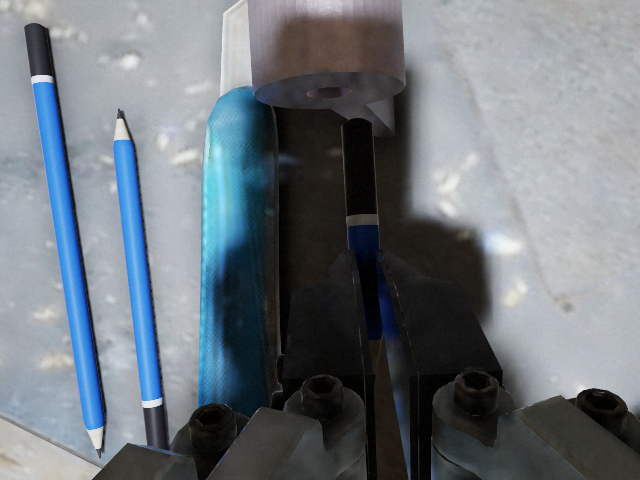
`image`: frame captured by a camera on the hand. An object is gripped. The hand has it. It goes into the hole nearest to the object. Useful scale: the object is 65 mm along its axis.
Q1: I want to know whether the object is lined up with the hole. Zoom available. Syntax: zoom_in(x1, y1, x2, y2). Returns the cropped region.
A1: zoom_in(240, 60, 470, 290)
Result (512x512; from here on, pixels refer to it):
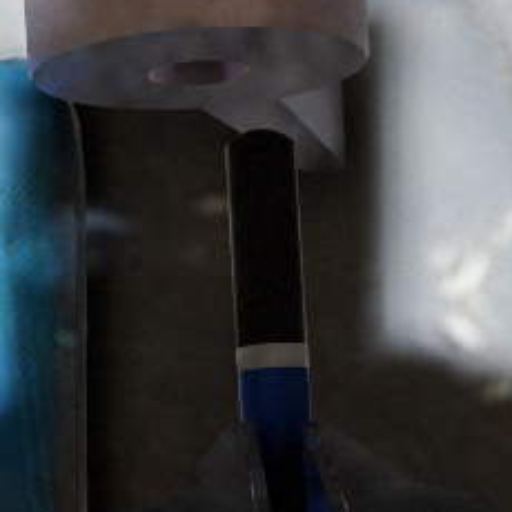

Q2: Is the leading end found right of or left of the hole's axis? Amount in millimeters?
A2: Right, 6.2 mm

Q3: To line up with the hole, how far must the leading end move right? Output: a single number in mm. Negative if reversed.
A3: -6.2
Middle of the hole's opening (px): (198, 73)
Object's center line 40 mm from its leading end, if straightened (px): (278, 499)
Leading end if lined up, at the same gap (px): (201, 129)
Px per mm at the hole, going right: 9.5

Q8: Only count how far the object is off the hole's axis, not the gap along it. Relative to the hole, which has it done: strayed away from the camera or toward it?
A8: away

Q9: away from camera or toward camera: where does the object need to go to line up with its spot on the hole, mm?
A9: toward camera, 3.4 mm
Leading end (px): (259, 132)
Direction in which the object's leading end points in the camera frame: [-0.05, -1.00, 0.08]
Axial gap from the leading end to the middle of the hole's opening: 5.9 mm
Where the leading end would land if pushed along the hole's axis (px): (256, 77)

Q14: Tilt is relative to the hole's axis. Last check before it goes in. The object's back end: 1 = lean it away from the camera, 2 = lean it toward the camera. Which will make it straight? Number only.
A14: 1

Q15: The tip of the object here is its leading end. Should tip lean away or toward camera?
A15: toward
